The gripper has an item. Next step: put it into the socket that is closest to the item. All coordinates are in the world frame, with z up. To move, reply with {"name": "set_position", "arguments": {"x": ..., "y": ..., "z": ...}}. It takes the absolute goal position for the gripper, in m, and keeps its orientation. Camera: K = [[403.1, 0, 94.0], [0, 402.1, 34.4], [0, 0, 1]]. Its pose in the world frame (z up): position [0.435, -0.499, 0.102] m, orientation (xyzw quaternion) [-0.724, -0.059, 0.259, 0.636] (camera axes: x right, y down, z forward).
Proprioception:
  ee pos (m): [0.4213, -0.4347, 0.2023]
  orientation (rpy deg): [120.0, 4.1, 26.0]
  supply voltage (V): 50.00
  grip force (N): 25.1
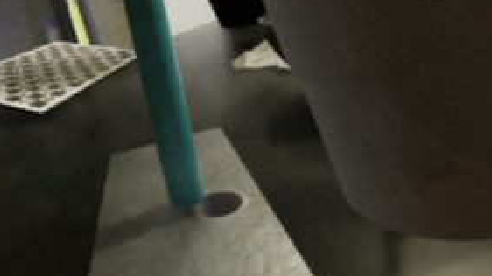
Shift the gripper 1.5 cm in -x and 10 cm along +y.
{"name": "set_position", "arguments": {"x": 0.4063, "y": -0.3347, "z": 0.2023}}
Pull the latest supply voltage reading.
50.00 V
